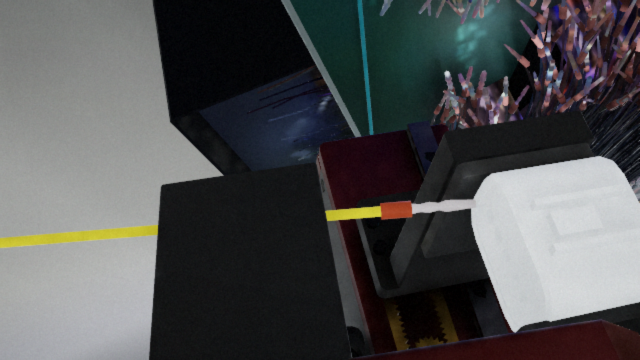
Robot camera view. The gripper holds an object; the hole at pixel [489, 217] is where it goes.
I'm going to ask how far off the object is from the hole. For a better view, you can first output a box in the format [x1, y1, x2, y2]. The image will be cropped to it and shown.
[320, 90, 520, 290]
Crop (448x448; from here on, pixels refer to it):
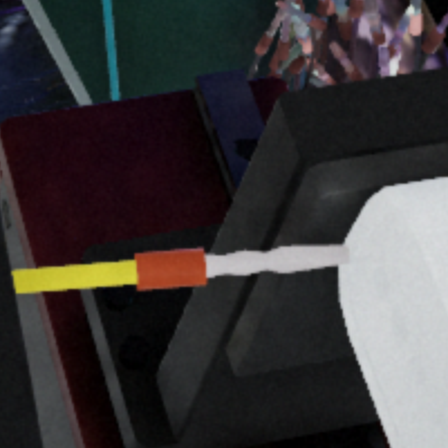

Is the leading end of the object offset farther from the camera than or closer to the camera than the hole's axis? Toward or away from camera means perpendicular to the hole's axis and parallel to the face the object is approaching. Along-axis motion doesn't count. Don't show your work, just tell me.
farther

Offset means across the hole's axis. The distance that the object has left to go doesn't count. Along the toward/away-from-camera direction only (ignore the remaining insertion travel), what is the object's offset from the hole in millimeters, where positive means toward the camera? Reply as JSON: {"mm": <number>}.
{"mm": -1.5}

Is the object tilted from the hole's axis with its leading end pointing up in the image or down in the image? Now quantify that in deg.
5° down

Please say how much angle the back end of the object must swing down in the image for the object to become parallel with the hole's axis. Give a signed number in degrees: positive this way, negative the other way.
5

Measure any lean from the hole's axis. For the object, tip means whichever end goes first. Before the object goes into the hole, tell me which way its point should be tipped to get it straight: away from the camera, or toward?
Away

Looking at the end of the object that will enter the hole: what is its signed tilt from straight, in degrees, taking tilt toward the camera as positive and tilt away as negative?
12°

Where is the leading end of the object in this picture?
[348, 254]

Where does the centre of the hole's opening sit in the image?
[378, 284]

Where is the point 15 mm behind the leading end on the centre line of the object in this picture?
[168, 269]

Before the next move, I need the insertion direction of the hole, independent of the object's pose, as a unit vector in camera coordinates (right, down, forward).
[0.97, -0.15, 0.18]

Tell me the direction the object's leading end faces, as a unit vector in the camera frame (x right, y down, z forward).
[1.00, -0.08, -0.03]

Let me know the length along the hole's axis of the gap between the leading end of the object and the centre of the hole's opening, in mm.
1.5

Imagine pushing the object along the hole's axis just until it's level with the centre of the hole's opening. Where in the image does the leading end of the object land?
[364, 251]
